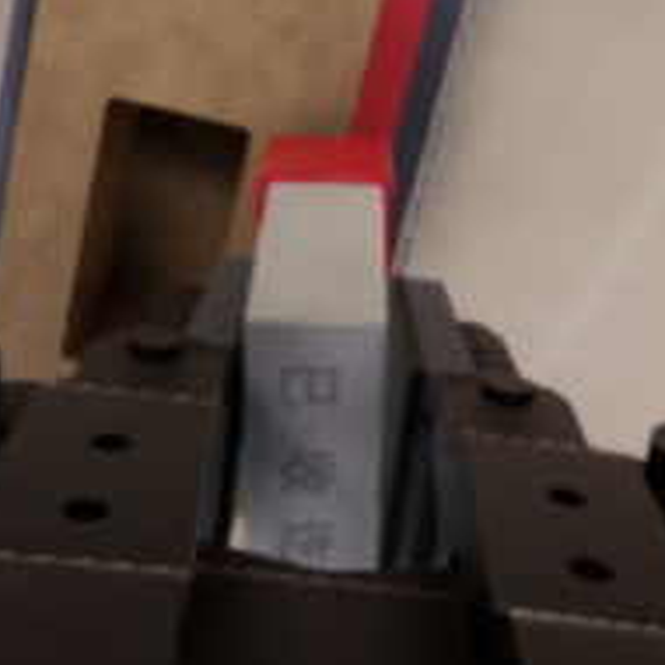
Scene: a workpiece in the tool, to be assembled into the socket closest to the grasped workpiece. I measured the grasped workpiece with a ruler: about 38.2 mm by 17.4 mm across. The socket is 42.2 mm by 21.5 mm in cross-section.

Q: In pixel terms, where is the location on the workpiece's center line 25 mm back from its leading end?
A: (322, 323)
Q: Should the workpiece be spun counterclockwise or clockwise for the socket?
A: Clockwise
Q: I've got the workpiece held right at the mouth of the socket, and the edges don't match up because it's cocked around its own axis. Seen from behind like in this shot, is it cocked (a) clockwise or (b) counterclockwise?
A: b
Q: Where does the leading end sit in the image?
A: (326, 261)
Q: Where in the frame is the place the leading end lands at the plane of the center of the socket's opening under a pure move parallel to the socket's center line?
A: (326, 255)
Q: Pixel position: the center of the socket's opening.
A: (152, 247)
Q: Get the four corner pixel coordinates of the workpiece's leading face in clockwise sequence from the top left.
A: (268, 134), (389, 137), (379, 379), (267, 376)
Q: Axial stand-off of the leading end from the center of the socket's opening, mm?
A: 3.2 mm
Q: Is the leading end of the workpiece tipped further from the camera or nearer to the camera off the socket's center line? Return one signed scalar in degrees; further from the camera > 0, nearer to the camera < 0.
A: -1.5
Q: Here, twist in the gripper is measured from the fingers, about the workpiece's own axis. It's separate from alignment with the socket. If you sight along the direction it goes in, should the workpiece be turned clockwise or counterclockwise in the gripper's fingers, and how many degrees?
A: Clockwise, 6.3 degrees
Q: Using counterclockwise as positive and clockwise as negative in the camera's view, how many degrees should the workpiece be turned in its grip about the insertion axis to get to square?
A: -6.3°
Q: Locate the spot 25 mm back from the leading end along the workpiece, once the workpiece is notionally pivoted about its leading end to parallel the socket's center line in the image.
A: (323, 319)
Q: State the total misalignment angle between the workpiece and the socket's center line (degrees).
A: 1.5
